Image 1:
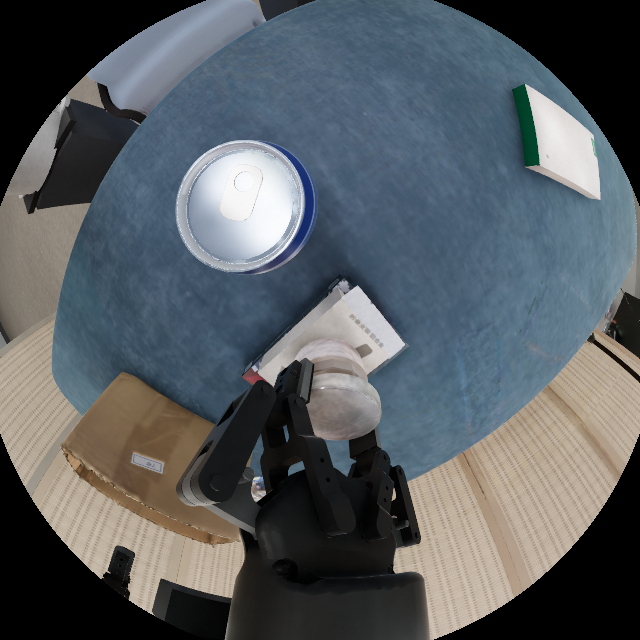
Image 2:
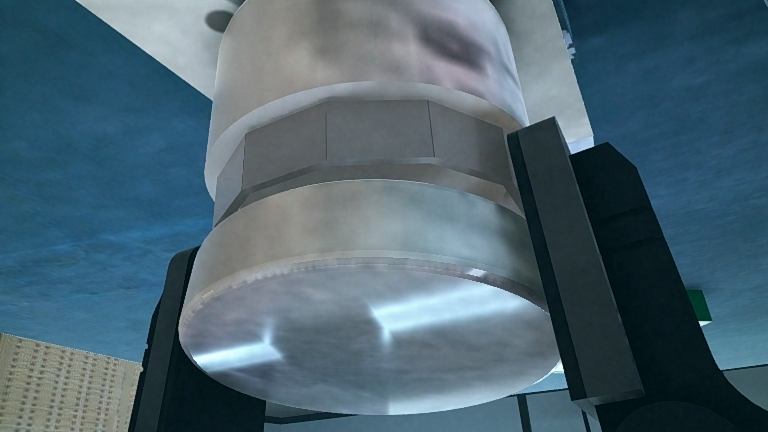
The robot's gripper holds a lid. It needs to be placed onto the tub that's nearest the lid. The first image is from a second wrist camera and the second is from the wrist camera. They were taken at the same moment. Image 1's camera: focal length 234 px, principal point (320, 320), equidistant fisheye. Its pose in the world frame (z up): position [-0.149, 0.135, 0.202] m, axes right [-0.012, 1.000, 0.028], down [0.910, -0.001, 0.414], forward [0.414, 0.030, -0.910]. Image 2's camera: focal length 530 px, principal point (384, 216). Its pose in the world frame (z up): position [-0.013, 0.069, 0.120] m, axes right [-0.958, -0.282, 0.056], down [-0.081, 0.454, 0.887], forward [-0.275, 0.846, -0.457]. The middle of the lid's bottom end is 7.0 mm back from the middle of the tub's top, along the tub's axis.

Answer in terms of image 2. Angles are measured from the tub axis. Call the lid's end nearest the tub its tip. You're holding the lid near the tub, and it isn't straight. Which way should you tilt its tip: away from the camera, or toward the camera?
toward

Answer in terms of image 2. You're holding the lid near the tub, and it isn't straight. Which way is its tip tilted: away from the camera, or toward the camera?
away

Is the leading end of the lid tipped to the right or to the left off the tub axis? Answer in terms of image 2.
Right

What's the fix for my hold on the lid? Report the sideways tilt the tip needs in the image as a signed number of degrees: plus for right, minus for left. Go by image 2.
-3.4°

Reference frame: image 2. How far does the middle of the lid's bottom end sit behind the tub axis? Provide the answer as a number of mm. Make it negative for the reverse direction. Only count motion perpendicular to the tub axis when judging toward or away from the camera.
3.2

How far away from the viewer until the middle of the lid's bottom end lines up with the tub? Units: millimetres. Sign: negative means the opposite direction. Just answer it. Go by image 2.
-3.2

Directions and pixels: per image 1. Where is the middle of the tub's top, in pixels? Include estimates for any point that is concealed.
(330, 397)

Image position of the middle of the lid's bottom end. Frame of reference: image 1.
(336, 403)

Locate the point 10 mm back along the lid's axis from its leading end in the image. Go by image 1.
(335, 415)

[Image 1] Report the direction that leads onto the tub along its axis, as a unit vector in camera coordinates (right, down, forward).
[-0.03, -0.41, 0.91]

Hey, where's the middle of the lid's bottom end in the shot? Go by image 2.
(377, 289)

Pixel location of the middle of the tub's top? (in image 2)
(375, 242)

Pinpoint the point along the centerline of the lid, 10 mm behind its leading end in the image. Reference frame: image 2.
(376, 346)

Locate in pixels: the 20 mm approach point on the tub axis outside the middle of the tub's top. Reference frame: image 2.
(382, 363)

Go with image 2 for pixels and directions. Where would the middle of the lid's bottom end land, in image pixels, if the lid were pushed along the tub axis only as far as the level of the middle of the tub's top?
(375, 250)

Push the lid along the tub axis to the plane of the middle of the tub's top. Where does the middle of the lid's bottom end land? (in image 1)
(335, 396)
